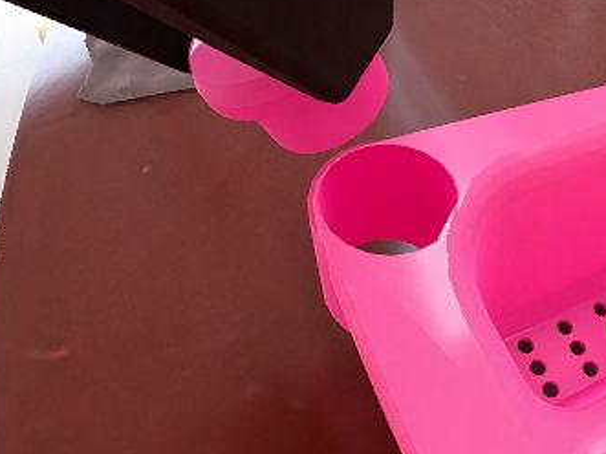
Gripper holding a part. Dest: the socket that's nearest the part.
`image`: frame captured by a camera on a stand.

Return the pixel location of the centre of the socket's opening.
(388,195)
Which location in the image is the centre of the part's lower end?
(326,97)
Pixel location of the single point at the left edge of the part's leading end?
(268,115)
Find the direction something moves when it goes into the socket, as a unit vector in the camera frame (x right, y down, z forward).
[-0.06, 0.68, 0.73]
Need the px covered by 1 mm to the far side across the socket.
4.6
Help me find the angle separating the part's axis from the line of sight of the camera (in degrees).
48
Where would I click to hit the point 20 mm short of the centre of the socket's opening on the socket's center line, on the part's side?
(392,104)
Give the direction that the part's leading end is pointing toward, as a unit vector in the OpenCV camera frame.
[0.28, 0.52, 0.81]
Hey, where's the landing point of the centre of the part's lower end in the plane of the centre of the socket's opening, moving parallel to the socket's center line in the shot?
(330,148)
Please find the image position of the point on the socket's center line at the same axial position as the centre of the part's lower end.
(390,144)
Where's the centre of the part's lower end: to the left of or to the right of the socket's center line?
Left
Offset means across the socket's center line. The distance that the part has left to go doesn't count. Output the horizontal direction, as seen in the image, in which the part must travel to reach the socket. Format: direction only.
right
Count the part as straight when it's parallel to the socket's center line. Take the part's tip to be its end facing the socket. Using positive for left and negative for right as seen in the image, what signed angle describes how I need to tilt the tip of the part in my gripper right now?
21°
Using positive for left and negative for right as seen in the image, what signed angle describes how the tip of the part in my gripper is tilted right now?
-21°
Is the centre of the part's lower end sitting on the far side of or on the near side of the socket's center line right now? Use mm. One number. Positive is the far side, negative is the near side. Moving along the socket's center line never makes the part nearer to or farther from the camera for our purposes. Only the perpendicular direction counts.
11
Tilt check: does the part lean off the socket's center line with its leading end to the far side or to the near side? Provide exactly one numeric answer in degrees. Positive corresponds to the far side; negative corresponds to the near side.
8
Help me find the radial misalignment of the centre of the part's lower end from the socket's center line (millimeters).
15
